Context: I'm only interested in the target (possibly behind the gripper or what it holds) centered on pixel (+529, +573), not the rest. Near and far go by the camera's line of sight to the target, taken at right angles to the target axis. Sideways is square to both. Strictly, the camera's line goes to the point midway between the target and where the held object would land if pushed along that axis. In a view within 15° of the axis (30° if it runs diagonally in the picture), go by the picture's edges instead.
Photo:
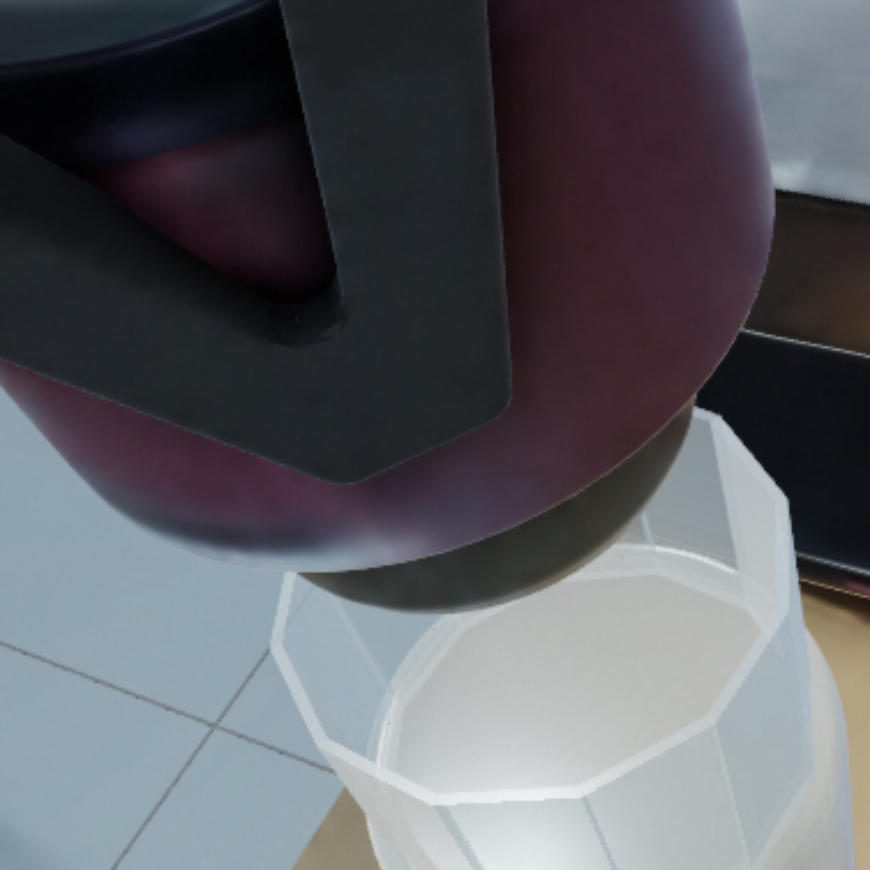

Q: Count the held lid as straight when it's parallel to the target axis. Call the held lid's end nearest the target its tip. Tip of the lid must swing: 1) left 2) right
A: 1

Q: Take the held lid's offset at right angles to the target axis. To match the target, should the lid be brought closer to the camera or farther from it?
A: Closer
